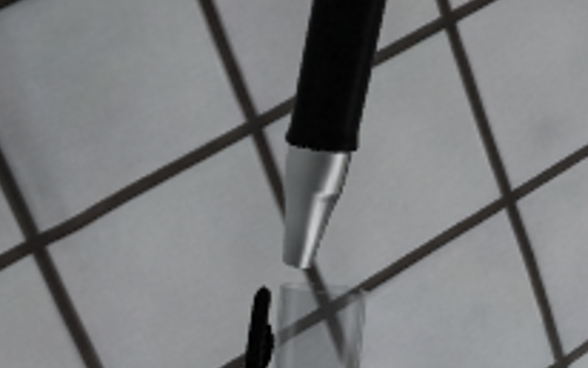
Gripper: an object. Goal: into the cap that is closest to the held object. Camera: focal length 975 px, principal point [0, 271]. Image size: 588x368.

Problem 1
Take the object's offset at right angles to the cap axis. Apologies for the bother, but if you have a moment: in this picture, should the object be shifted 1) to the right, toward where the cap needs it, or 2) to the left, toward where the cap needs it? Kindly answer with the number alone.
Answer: 1

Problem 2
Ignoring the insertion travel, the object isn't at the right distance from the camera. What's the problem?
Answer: It's too far from the camera.

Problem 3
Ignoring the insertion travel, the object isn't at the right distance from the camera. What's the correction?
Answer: Bring it closer to the camera.

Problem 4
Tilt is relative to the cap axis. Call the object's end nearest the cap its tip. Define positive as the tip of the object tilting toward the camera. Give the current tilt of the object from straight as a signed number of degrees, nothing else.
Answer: -7

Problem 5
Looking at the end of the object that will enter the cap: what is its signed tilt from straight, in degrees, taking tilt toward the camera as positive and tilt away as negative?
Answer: -7°

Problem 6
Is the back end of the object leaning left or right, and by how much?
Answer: Right, 6°
